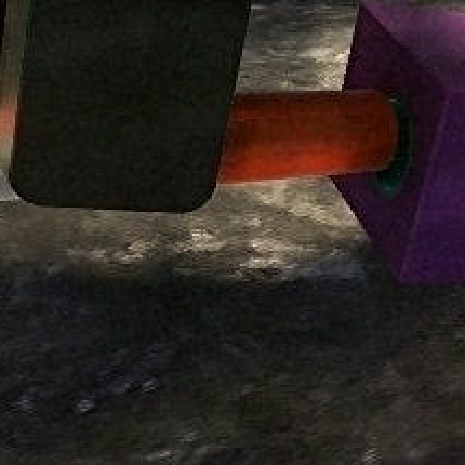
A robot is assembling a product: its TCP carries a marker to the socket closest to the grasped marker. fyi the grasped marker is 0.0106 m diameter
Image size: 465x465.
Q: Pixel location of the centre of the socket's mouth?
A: [390, 144]

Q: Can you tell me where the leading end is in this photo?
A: [377, 130]

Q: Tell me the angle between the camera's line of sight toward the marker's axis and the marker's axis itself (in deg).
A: 58°

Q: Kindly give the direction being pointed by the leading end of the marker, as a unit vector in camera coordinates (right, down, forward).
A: [0.80, -0.13, 0.59]

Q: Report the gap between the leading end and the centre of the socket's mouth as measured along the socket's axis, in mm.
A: 2.0 mm

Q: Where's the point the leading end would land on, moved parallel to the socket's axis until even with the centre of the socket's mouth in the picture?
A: [392, 131]

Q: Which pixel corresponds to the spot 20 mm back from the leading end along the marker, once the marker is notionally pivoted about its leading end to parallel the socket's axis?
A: [221, 119]

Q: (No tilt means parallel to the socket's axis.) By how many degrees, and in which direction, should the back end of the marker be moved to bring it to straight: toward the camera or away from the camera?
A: 9°, away from the camera

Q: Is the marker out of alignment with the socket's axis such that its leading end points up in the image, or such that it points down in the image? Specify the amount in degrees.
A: Up, 6°
